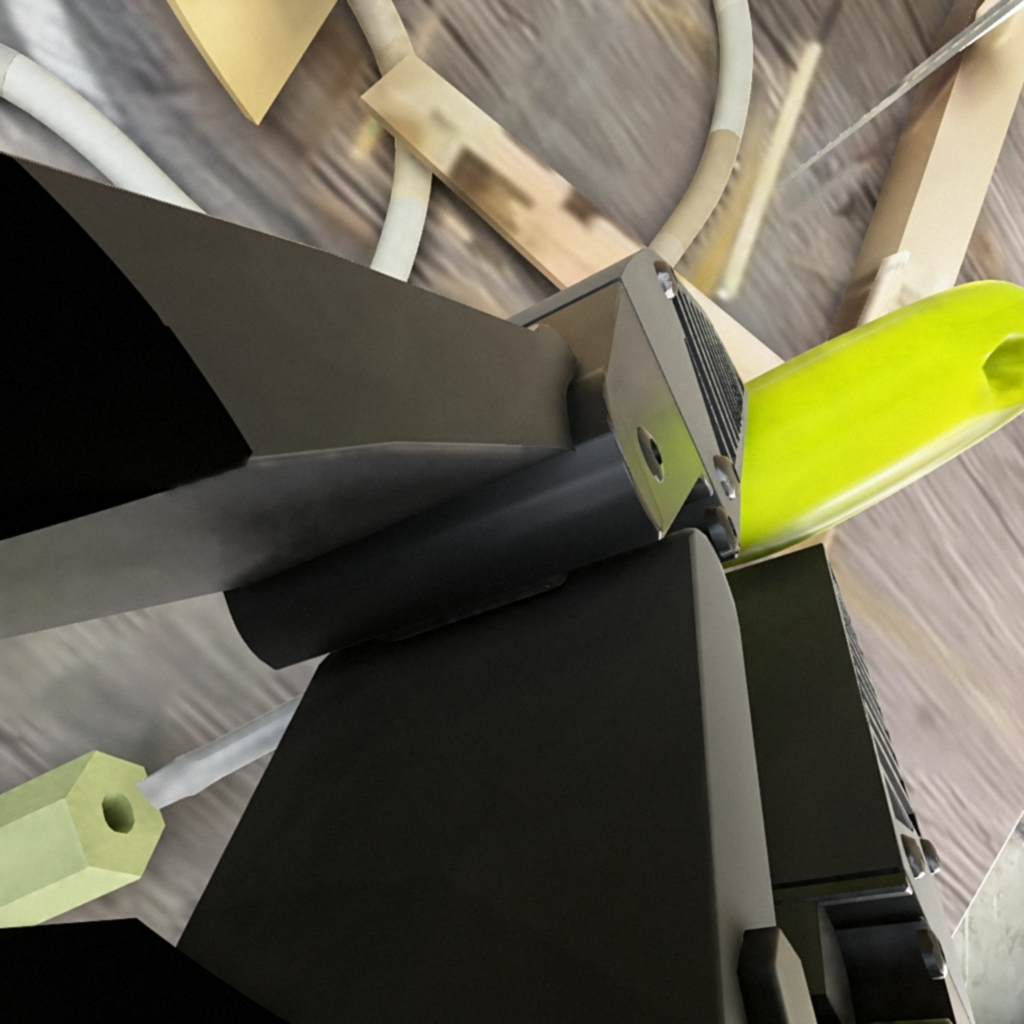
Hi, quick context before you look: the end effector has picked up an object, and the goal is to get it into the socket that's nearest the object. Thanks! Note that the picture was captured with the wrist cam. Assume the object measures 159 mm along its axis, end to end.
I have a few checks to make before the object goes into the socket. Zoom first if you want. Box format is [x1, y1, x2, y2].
[60, 670, 320, 930]
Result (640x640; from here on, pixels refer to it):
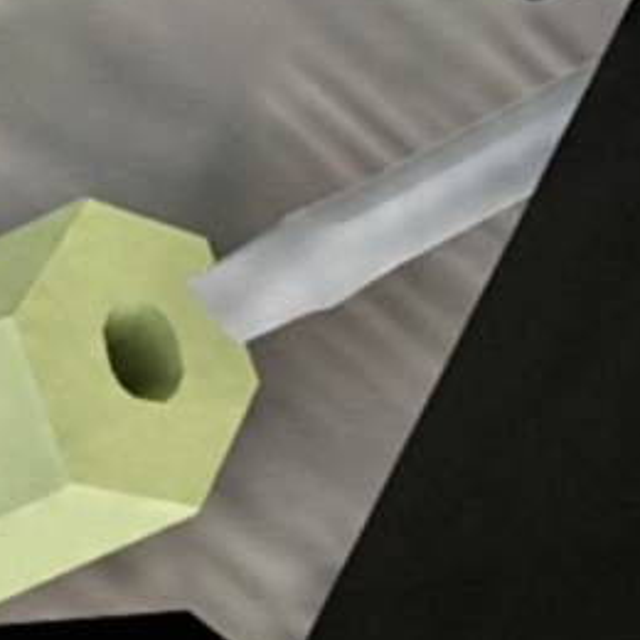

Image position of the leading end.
(213, 312)

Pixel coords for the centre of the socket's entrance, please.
(144, 351)

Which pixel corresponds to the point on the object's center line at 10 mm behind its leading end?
(351, 239)

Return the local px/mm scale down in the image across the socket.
15.2

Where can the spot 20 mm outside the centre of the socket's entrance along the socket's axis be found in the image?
(398, 234)

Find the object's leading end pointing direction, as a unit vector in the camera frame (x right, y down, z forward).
[-0.88, 0.47, -0.01]

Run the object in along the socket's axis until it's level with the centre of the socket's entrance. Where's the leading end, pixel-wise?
(105, 362)

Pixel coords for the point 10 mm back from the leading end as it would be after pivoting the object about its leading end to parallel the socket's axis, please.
(344, 252)

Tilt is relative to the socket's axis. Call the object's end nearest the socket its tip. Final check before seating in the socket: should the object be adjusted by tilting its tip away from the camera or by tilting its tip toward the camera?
It should be adjusted by tilting its tip 7° away from the camera.

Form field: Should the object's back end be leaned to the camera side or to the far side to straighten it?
The back end should be leaned 7° to the camera side.

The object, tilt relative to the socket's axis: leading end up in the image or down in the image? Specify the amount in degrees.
3 degrees down

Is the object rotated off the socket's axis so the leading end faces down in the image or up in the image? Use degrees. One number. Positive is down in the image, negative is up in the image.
3

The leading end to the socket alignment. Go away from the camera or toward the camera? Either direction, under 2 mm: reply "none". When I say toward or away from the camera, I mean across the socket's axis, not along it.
away

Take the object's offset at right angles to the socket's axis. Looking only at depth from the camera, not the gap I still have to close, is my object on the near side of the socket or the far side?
It's on the near side.
